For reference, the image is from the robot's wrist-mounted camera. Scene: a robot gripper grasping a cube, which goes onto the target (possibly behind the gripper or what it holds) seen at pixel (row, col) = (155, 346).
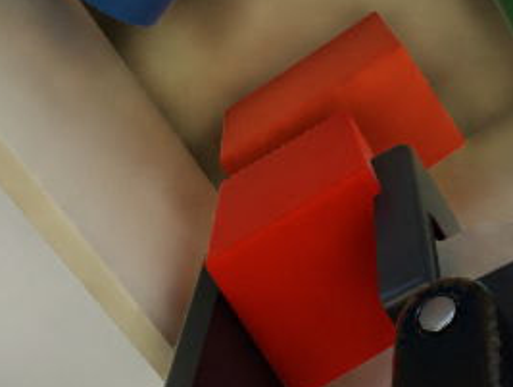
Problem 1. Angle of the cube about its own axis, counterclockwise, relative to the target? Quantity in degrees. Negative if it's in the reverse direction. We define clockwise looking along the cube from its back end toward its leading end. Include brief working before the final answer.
Across its leading end, its midline runs from [255, 239] to [380, 165]
Matched to the target, that would run from [258, 242] to [378, 161]
So it's rolled about 4° clockwise
=> -4

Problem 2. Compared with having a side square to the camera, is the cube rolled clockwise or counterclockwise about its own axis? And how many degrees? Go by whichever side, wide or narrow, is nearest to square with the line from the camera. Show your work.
Across its leading end, its midline runs from [255, 239] to [380, 165]
Square to the camera, that would run from [246, 215] to [388, 189]
So it's rolled about 22° counterclockwise
=> Counterclockwise, 22°

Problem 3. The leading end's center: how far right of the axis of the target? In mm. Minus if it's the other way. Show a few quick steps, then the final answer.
Leading end at [318, 202], target at [346, 155]
Gap along the axis ≈ 8.5 mm
Pushed straight on, it lands at [313, 180]
Its miss has a component of 37.9 px left
Scale that way ≈ 4.57 px/mm
Offset = 37.9 / 4.57 = 8.3 mm
=> -8.3

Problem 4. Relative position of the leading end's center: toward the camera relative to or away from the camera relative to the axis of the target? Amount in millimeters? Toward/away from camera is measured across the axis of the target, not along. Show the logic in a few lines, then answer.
Leading end at [318, 202], target at [346, 155]
Gap along the axis ≈ 8.5 mm
Pushed straight on, it lands at [313, 180]
Its miss has a component of 14.8 px away from the camera
Scale that way ≈ 4.11 px/mm
Offset = 14.8 / 4.11 = 3.6 mm
=> Away, 3.6 mm

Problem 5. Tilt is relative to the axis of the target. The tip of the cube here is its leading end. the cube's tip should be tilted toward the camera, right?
yes

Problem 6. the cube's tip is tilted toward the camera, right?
no
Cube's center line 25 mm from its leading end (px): [329, 274]
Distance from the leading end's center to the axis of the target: 9.1 mm
